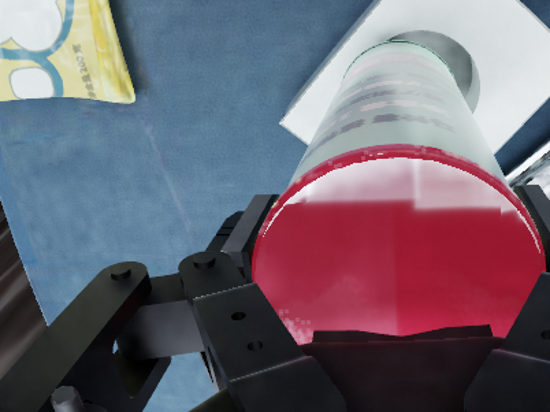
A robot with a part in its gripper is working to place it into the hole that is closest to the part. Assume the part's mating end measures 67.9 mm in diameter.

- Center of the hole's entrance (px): (420, 89)
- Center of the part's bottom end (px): (398, 99)
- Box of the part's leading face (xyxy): [339, 40, 457, 155]
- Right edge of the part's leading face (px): (457, 93)
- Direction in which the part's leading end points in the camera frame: [0.00, -0.30, 0.96]
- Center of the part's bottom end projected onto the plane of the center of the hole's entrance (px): (398, 97)
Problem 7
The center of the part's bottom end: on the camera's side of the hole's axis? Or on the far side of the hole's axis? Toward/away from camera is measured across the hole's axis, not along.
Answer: Far side
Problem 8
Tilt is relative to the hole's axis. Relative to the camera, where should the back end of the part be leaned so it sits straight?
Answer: Away from the camera
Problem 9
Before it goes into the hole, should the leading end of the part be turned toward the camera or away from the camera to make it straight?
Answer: toward
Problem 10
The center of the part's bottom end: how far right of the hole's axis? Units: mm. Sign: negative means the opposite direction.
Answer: -13.2
